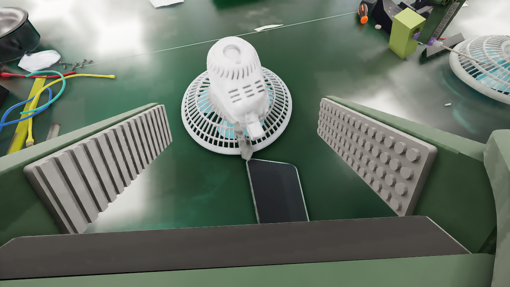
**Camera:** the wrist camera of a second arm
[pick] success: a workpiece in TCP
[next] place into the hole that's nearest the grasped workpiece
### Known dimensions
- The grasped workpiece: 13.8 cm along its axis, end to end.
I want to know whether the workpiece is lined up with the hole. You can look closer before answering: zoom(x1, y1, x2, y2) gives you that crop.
zoom(370, 0, 470, 100)
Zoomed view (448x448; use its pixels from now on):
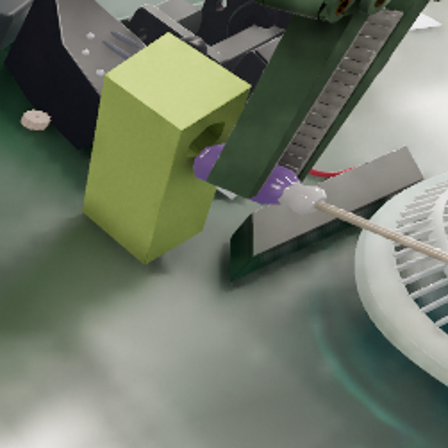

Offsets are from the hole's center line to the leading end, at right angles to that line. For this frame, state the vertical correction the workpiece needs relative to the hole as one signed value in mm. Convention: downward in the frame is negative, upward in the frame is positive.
+5.4 mm

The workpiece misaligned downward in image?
Yes

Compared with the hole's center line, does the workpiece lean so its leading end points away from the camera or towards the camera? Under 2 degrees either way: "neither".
Away

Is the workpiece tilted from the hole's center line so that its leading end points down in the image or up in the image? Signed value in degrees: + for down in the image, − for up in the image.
9

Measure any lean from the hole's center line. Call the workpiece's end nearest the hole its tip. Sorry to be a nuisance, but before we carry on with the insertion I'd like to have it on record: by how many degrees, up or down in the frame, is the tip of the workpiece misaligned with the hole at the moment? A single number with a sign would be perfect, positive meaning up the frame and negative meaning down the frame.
-9°

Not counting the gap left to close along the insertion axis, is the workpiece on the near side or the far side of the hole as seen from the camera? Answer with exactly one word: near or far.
far

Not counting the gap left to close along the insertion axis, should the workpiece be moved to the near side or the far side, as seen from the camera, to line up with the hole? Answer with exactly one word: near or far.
near
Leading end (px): [203, 157]
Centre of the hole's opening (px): [205, 140]
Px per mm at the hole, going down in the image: 2.9
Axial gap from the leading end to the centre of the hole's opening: 2.9 mm
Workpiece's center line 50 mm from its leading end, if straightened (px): [280, 213]
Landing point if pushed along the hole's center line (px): [199, 154]
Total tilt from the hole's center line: 10 degrees
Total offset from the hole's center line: 8.1 mm
